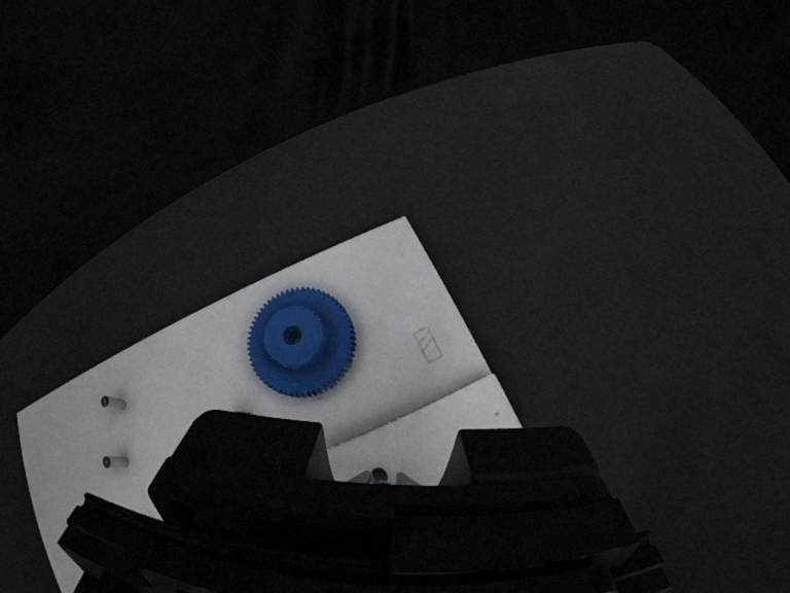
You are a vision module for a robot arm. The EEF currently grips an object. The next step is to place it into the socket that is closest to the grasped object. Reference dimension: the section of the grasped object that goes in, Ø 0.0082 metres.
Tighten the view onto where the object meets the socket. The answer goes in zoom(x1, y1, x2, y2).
zoom(320, 430, 430, 540)
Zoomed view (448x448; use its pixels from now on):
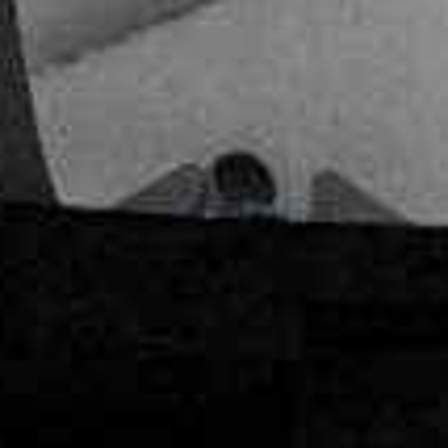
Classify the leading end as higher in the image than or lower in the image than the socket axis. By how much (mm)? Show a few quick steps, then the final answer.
Leading end at [247, 228], socket at [237, 188]
Gap along the axis ≈ 1.0 mm
Pushed straight in, it lands at [248, 227]
Its miss has a component of 39.0 px down in the image
Scale that way ≈ 7.87 px/mm
Offset = 39.0 / 7.87 = 5.0 mm
So: lower, 5.0 mm
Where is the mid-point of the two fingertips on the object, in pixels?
[253, 197]
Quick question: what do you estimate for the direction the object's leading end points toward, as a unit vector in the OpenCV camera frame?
[-0.06, 0.36, 0.93]
